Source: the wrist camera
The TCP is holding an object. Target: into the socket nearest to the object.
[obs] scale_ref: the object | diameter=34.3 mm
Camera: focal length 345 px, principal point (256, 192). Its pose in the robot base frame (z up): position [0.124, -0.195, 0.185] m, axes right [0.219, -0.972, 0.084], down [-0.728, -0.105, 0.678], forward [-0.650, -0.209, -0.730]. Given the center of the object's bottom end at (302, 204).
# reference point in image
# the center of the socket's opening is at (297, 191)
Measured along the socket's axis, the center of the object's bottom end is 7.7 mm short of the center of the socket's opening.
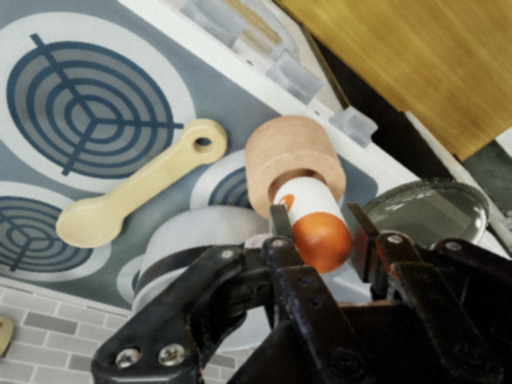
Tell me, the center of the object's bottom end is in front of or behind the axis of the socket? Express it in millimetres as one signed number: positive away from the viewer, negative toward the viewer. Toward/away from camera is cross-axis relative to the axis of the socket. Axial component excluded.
3.2
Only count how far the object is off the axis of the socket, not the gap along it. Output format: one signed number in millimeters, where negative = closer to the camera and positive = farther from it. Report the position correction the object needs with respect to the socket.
-3.2
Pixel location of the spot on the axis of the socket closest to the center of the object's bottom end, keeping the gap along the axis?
(299, 200)
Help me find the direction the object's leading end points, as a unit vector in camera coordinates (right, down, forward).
[-0.03, -0.33, 0.94]
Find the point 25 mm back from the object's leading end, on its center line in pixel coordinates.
(310, 221)
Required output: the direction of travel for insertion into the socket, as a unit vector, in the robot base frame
[0.00, 0.00, -1.00]
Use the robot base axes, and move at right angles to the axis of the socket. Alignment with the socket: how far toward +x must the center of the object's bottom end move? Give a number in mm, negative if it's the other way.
2.3
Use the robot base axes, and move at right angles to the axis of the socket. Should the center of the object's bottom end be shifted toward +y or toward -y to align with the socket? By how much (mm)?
2.6 mm +y
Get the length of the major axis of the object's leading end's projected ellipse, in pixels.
59
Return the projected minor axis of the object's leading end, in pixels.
54
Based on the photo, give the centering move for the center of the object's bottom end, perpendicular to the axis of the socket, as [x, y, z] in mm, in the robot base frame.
[2.3, 2.6, 0.0]
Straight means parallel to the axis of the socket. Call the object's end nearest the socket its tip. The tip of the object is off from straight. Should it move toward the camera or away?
toward
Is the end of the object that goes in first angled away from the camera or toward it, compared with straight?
away
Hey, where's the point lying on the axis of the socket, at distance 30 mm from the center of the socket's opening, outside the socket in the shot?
(307, 230)
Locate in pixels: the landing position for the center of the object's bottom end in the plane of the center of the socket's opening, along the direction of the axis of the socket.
(300, 194)
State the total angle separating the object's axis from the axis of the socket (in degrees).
24
